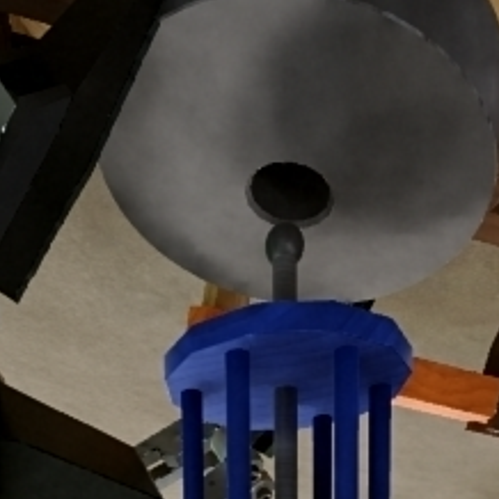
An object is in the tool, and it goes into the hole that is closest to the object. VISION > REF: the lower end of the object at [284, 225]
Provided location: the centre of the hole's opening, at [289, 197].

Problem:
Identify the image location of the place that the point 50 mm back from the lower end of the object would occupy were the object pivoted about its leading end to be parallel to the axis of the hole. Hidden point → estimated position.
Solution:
[244, 476]

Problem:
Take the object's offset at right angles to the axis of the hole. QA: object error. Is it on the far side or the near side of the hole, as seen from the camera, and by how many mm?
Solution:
Near side, 4.2 mm

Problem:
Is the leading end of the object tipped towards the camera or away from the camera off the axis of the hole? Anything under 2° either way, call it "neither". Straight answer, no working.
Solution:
neither

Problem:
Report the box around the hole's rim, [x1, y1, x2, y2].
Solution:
[248, 164, 331, 226]

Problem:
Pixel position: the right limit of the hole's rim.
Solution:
[330, 205]

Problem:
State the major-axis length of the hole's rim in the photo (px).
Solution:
83 px

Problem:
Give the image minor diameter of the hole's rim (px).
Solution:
61 px

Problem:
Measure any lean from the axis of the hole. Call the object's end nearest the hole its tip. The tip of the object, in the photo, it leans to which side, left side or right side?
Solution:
left

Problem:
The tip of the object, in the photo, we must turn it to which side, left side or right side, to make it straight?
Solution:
right

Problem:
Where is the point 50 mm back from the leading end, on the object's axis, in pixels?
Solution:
[285, 479]

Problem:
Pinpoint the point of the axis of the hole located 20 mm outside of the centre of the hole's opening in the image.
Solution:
[273, 297]

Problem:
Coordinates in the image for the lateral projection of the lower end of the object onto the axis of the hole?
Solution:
[283, 238]

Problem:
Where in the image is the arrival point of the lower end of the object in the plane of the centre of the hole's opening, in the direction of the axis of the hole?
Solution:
[291, 182]

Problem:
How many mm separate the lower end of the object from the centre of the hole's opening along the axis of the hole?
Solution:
8.2 mm

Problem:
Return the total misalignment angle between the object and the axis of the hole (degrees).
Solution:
10°
